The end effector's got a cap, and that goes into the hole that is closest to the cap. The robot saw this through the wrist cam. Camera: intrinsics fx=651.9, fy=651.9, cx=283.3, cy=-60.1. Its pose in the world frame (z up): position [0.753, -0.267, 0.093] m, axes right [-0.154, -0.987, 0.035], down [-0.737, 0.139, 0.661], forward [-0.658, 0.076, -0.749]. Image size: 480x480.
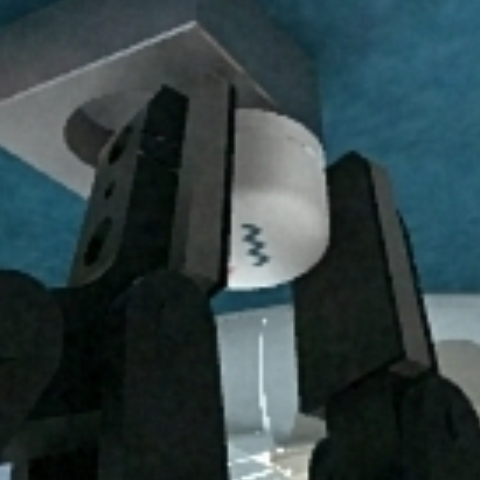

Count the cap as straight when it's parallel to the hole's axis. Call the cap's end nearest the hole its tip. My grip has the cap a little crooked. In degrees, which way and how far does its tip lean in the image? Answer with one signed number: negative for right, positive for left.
-2°

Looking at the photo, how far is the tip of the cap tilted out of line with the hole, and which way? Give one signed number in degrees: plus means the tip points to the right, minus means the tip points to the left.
2°

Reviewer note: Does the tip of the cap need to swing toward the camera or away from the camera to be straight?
The tip needs to swing 7° toward the camera.

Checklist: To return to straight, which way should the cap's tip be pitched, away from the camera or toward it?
The tip should be pitched 7° toward the camera.

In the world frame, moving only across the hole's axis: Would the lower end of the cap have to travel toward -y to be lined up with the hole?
no

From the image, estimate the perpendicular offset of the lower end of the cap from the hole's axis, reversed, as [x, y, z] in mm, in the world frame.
[3.2, 18.4, 0.0]

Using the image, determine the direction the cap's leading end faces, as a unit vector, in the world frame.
[-0.13, 0.00, -0.99]

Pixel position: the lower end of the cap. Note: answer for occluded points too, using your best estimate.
[244, 163]

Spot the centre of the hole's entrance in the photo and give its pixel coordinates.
[148, 139]

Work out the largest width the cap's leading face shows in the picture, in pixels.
161 px

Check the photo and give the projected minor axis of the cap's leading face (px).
102 px

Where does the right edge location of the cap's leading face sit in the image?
[323, 168]

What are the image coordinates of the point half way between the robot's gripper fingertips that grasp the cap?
[264, 173]

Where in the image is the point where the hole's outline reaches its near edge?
[148, 90]

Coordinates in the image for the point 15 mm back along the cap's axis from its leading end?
[240, 237]

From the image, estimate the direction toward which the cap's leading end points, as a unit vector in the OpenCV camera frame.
[-0.01, -0.56, 0.83]

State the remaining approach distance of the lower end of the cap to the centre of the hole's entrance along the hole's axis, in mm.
5.6 mm

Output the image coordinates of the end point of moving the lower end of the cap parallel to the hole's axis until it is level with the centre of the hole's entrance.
[244, 137]
